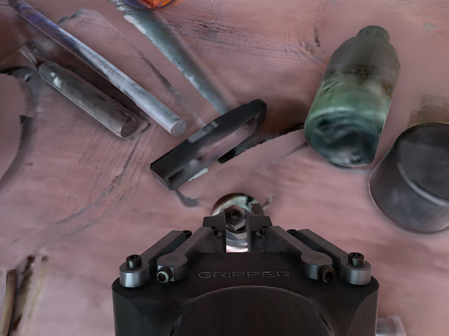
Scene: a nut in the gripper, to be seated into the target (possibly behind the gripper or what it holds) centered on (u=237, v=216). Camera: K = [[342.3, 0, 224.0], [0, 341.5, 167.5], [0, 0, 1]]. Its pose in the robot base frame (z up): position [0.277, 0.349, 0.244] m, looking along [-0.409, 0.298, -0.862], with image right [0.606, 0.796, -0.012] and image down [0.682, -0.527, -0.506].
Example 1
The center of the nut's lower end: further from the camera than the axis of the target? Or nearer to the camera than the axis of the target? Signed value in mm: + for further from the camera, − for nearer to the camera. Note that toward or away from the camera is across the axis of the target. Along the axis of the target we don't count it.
-3.1
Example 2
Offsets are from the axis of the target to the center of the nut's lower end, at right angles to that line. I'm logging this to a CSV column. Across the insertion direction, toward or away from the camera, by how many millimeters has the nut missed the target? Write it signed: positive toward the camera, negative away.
3.1
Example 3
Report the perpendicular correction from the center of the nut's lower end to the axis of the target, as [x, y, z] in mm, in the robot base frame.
[-1.0, 3.6, 0.0]
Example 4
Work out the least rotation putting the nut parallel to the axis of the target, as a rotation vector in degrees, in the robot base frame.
[0, 0, 0]
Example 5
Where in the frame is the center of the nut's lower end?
(234, 220)
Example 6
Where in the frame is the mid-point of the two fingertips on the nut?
(234, 213)
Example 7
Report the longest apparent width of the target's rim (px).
37 px
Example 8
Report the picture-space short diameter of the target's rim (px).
34 px
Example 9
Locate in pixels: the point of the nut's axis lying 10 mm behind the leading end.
(234, 214)
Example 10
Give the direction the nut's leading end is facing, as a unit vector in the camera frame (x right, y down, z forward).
[0.01, 0.51, 0.86]
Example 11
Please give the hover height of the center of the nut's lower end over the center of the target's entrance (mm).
0.2 mm
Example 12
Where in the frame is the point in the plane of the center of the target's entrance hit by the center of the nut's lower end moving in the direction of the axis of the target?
(234, 220)
